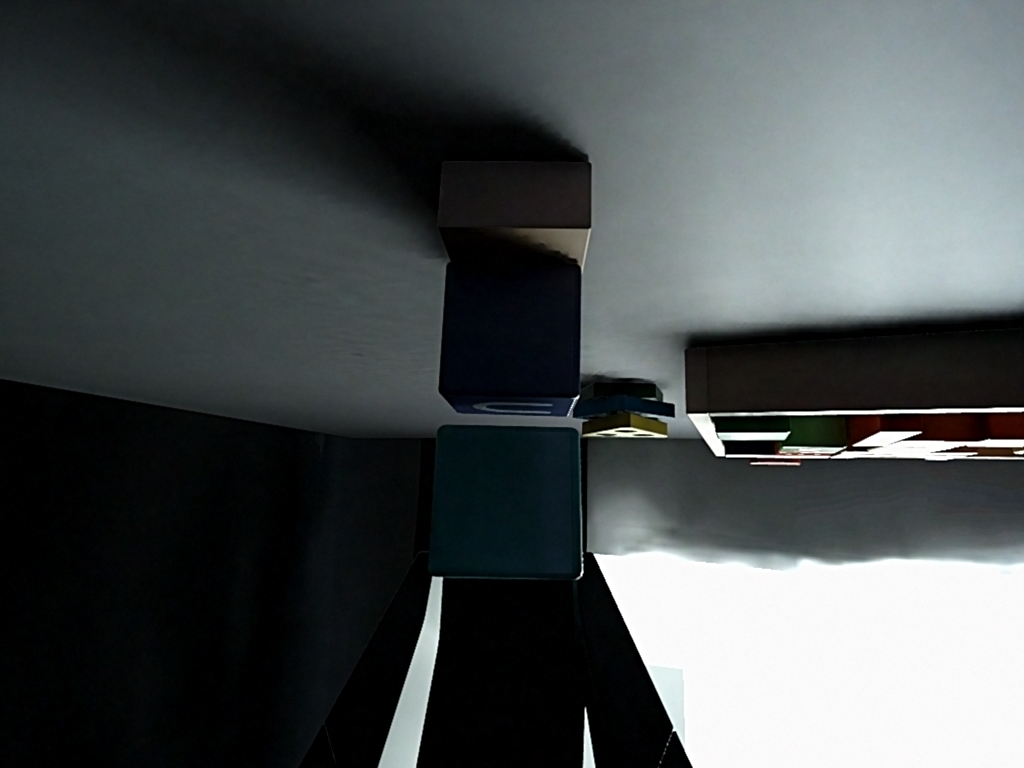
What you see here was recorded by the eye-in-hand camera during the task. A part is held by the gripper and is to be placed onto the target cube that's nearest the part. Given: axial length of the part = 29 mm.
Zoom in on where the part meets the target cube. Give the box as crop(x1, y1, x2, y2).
crop(360, 370, 620, 630)
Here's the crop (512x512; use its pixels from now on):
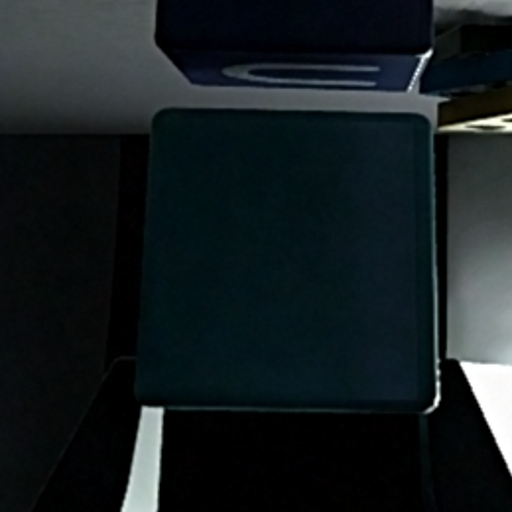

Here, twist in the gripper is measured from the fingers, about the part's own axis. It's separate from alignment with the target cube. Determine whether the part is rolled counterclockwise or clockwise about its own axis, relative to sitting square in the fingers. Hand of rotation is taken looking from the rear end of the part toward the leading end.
clockwise

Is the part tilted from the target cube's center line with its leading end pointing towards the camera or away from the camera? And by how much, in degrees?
8 deg away

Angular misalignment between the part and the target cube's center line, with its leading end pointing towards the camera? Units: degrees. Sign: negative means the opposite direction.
-8

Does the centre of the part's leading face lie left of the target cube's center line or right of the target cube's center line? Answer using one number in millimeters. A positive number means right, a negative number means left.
-0.4

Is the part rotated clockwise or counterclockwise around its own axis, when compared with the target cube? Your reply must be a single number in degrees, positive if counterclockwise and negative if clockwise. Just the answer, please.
-3

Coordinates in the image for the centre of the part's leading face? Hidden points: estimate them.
[291, 138]

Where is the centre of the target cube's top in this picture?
[297, 73]

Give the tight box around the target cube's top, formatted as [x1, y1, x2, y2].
[149, 47, 435, 94]

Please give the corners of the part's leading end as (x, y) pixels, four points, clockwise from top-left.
[149, 102], [435, 109], [404, 166], [175, 162]

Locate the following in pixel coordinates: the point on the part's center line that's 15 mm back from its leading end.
[288, 271]

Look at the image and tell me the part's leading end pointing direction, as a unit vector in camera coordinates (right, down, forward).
[0.02, -0.95, 0.32]

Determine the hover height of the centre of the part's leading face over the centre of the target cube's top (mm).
7.5
